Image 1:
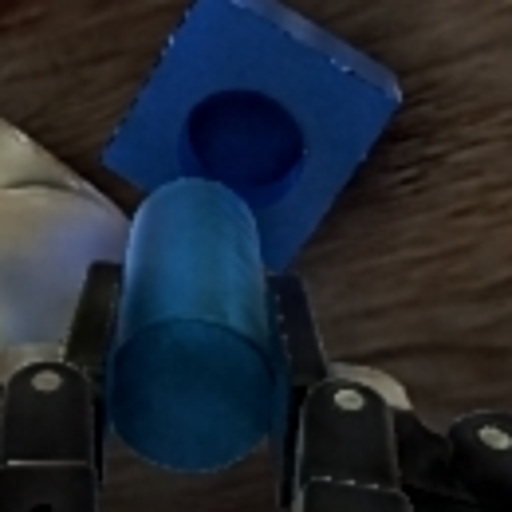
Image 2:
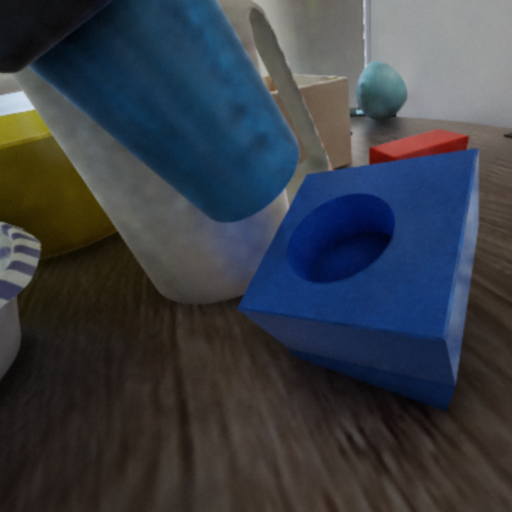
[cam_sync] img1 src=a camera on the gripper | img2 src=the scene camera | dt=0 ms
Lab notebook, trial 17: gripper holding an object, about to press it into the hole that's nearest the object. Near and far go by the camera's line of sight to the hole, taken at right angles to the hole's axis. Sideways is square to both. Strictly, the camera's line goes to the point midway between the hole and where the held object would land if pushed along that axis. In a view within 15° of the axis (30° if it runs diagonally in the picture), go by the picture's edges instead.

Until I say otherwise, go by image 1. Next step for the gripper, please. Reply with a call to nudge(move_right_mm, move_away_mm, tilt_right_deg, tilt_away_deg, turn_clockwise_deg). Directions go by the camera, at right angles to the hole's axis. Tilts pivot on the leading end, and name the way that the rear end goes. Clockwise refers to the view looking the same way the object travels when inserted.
nudge(3.9, -15.5, -8, 1, 0)
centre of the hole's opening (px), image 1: (240, 151)
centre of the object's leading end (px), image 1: (194, 235)
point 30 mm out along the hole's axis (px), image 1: (226, 195)
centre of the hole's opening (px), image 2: (337, 234)
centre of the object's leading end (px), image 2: (249, 175)
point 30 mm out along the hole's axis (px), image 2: (282, 135)
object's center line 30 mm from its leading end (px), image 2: (138, 43)
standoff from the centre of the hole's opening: 22.4 mm
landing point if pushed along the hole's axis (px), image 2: (292, 235)
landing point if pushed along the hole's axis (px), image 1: (207, 199)
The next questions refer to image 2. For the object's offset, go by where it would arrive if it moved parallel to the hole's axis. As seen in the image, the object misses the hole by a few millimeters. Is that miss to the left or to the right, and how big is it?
To the left, 11.2 mm
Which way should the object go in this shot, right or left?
It should go right.
